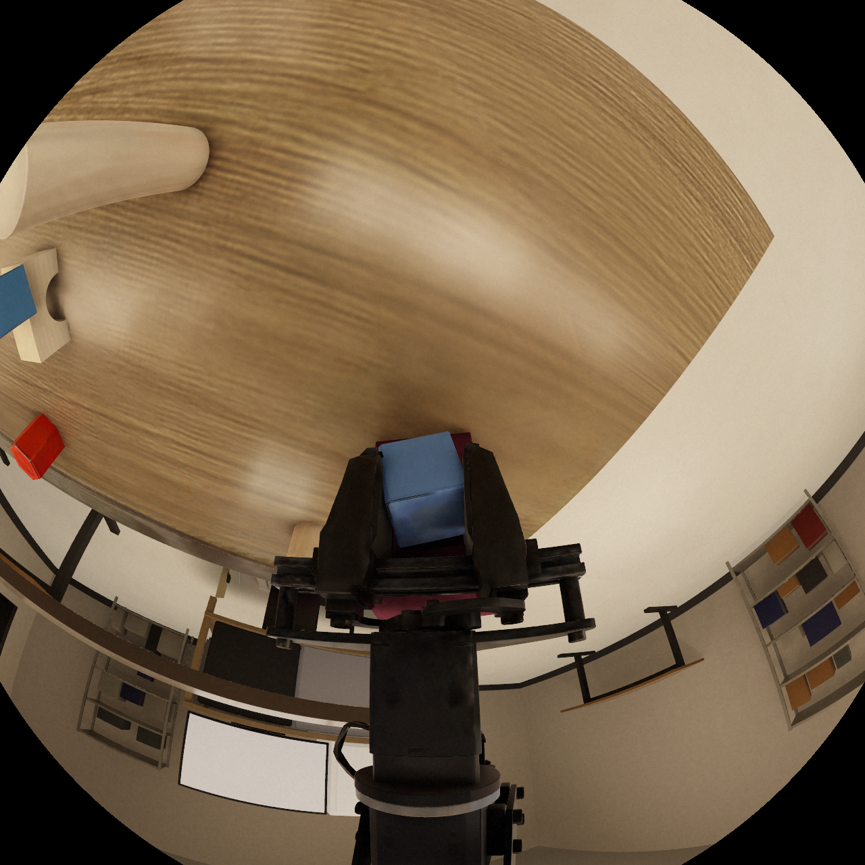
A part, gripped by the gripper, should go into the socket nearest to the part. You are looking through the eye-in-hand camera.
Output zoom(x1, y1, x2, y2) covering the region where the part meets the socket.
zoom(370, 440, 500, 570)
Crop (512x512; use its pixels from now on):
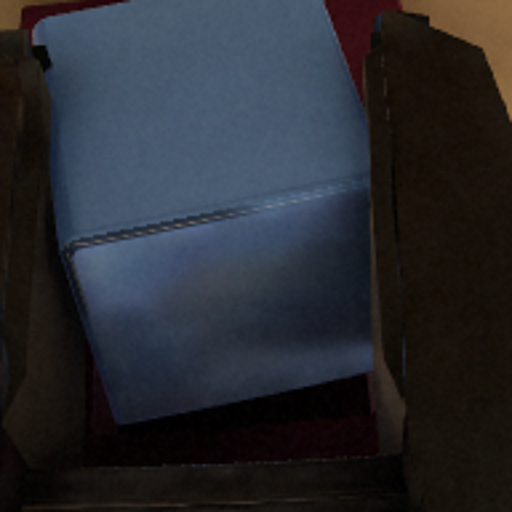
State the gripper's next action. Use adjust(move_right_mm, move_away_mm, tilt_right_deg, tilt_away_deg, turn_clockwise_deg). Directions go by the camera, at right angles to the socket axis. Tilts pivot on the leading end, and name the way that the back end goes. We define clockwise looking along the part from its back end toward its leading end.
adjust(-0.5, -0.1, 1, 1, 9)
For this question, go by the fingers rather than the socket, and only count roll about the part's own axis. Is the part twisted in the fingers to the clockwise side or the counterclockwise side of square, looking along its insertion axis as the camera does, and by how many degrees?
the counterclockwise side, 11 degrees
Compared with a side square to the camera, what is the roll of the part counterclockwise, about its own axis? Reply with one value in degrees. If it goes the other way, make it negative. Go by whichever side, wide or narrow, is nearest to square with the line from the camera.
2
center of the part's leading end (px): (229, 289)
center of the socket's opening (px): (228, 310)
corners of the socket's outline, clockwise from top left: (99, 217), (349, 193), (377, 414), (91, 438)
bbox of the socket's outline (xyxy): [91, 193, 377, 438]
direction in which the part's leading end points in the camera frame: [0.10, 0.76, 0.64]
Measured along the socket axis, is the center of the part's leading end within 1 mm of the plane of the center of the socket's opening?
no
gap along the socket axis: 0.0035 m
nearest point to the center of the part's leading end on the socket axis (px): (224, 290)
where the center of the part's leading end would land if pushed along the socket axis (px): (232, 308)
